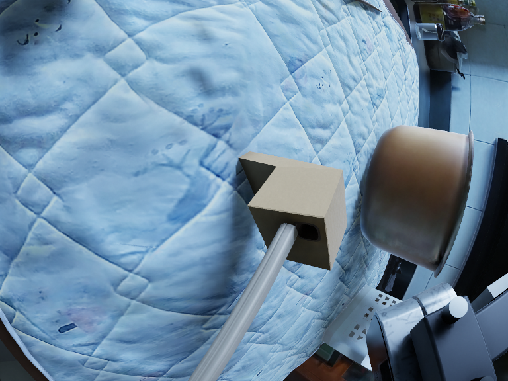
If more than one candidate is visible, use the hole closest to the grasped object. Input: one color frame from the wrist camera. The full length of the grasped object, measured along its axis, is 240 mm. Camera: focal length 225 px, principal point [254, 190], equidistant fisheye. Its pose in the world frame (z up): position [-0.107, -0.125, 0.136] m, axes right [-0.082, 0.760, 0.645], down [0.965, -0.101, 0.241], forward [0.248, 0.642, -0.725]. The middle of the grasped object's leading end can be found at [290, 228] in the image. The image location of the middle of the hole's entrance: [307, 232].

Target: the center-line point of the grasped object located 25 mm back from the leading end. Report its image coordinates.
[263, 279]
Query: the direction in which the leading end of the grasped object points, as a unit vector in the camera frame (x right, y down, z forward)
[0.47, -0.67, 0.57]
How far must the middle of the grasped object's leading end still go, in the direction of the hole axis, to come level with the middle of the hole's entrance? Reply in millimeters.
1.5 mm
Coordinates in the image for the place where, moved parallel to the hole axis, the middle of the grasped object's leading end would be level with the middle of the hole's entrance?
[291, 225]
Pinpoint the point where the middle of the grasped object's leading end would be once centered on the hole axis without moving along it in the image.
[305, 234]
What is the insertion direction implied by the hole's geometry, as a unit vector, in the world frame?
[-0.51, 0.82, -0.27]
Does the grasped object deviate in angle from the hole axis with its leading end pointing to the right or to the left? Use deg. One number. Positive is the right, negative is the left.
-1.7
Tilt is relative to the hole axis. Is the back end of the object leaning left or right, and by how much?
Right, 1.7°
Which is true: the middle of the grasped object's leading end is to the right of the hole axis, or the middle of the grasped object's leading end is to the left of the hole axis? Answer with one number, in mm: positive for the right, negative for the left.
-7.1
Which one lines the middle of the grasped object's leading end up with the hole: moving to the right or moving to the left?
right
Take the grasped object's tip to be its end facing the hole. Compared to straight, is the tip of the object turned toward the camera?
Yes
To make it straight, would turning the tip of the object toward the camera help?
No
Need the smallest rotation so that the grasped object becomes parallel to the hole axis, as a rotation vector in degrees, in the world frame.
[1, 0, -3]
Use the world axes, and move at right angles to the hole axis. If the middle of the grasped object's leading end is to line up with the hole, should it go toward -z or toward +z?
+z
